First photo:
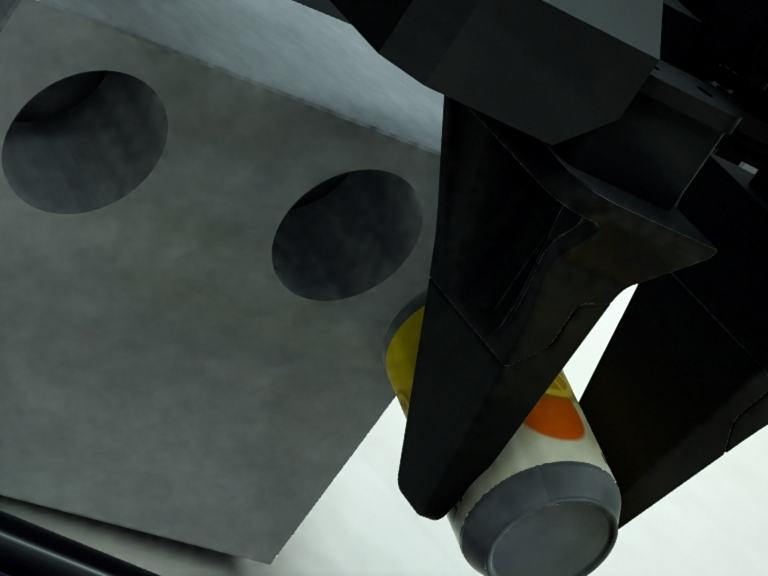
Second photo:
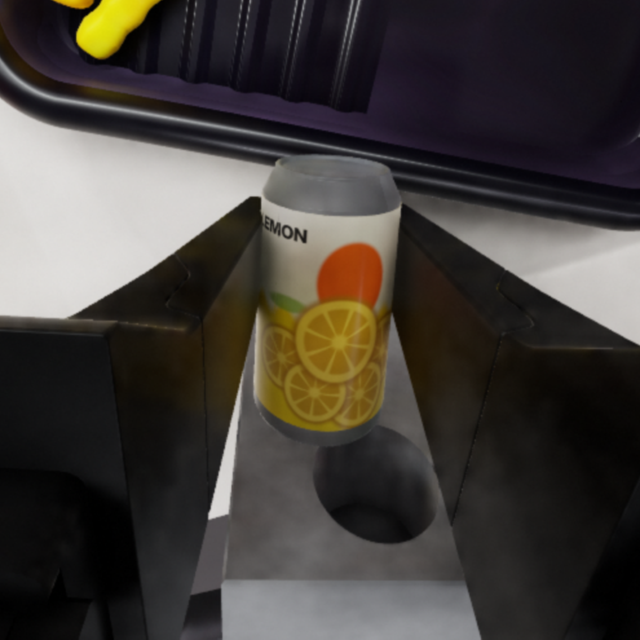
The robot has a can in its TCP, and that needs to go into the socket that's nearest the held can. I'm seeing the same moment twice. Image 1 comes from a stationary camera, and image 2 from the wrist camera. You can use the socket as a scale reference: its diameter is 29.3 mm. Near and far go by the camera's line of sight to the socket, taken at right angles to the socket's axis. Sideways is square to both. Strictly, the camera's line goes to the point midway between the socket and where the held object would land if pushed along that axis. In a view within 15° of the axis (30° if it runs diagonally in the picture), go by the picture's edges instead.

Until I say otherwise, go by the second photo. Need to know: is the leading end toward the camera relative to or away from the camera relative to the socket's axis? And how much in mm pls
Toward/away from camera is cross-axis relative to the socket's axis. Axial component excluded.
3 mm toward
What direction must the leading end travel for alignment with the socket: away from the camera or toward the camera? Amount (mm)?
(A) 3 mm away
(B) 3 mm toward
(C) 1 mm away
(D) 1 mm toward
A
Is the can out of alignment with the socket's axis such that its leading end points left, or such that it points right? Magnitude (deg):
0°
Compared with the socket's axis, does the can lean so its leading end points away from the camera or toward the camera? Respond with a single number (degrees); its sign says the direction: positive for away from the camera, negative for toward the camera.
-7
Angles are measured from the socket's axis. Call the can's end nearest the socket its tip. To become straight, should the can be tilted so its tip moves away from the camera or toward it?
It should be tilted so its tip moves away from the camera.
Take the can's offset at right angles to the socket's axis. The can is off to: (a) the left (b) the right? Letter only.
a
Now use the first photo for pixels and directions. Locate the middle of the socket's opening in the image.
[347, 236]
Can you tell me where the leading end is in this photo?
[455, 330]
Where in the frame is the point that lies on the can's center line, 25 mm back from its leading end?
[499, 430]
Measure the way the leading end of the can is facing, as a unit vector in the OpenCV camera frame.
[-0.28, -0.68, 0.68]
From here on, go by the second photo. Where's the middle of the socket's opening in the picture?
[374, 475]
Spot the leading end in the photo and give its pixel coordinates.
[317, 398]
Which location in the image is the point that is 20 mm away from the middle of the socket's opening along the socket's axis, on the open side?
[380, 406]
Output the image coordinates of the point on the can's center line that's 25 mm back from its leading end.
[324, 292]
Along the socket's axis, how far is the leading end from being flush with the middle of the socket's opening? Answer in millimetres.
22 mm
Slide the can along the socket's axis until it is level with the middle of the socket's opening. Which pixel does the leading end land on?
[313, 477]
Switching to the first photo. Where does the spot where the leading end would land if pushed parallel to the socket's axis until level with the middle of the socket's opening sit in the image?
[408, 255]
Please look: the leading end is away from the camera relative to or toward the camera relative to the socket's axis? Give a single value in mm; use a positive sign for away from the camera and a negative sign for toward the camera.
+12
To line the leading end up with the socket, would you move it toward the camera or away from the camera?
toward
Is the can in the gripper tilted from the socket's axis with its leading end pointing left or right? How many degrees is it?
6° right
